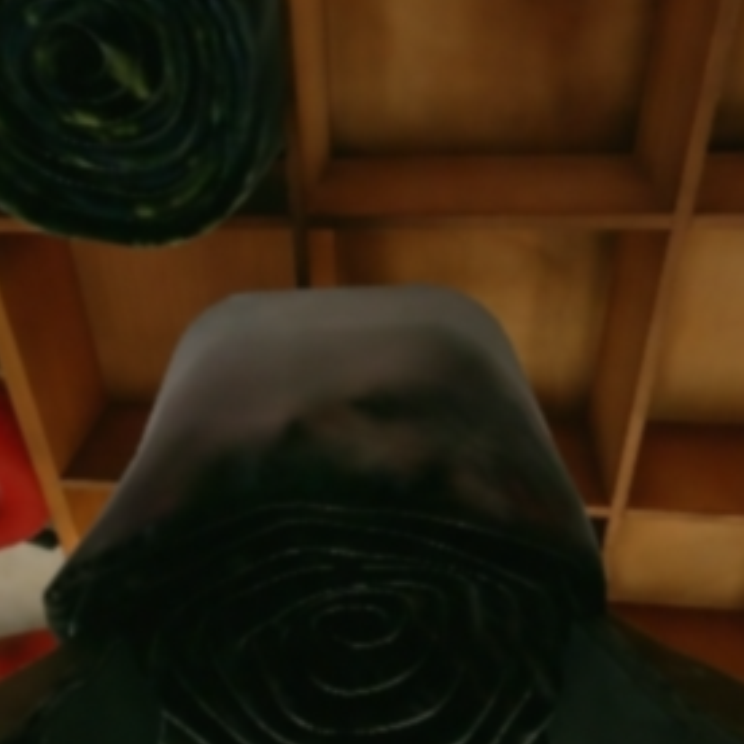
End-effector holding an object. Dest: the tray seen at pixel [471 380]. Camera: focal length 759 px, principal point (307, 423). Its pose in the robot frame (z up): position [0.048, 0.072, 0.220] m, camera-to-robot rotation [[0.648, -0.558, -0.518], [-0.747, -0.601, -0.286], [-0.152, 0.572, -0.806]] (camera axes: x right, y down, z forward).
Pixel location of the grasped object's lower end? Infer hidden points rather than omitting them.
(342, 440)
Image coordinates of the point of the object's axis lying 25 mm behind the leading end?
(343, 507)
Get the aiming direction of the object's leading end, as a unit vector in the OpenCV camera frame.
[0.03, -0.56, 0.83]
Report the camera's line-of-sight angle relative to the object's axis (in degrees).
36
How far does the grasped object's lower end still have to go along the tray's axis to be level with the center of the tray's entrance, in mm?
23 mm
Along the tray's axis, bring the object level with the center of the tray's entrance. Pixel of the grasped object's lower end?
(351, 389)
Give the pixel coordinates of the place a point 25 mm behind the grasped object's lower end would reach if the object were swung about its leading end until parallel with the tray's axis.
(328, 508)
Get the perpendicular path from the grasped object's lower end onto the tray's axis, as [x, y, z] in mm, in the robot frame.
[24.6, -19.5, 0.0]
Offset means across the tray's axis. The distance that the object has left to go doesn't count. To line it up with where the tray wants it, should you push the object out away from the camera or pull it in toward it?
Pull in
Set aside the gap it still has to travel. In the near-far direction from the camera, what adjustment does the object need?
Move it nearer the camera.
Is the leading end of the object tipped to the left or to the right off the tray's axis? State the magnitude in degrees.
7 degrees left
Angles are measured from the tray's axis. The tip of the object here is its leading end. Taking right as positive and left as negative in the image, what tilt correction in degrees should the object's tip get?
7°
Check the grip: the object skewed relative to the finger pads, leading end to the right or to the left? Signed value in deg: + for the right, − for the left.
0
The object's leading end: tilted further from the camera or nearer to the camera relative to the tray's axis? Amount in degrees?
1 degree further
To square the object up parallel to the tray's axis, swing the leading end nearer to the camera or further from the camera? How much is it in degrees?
1 degree nearer
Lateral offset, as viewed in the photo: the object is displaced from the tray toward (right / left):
Left
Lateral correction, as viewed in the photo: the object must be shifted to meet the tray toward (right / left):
Right
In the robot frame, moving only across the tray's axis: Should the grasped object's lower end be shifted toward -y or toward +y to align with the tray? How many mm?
19 mm -y
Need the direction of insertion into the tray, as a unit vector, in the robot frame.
[0.00, 0.00, -1.00]
